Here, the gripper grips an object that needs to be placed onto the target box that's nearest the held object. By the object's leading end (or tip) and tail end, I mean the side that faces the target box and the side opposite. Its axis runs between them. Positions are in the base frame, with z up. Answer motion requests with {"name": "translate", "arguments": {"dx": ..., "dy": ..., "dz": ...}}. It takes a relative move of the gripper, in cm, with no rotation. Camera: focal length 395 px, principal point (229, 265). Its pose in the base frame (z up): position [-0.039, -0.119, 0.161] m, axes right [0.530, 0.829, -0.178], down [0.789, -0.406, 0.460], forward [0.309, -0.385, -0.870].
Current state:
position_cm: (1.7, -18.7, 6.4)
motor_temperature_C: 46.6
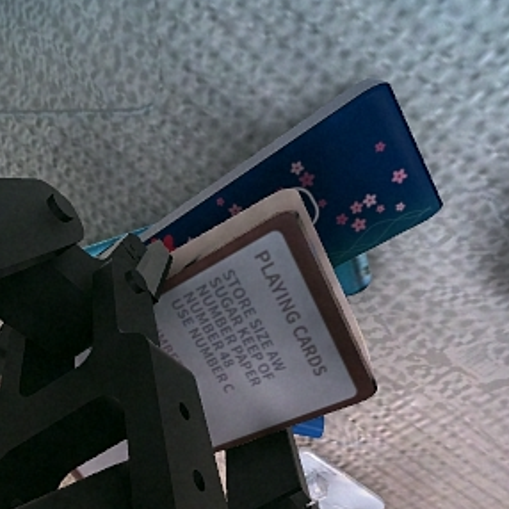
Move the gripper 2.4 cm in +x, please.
{"name": "translate", "arguments": {"dx": 2.4, "dy": 0.0, "dz": 0.0}}
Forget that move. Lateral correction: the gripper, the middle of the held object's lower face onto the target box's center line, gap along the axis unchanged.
{"name": "translate", "arguments": {"dx": -0.7, "dy": 1.2, "dz": 0.0}}
